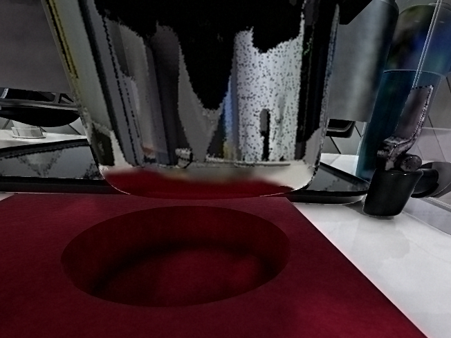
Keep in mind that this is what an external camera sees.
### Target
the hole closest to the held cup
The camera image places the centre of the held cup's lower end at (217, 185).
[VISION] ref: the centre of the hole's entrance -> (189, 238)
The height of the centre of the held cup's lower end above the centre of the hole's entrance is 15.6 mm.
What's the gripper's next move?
Swing the held cup's back end 3 degrees right and 7 degrees toward the camera, pivoting on its bottom. Shift the held cup 9.1 mm left and 2.3 mm toward the camera. Then guide it straight in.
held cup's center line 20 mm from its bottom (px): (211, 103)
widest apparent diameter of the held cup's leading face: 193 px
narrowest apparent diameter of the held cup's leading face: 26 px
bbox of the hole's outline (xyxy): [61, 205, 291, 306]
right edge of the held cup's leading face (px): (302, 183)
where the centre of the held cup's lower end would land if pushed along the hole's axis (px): (218, 234)
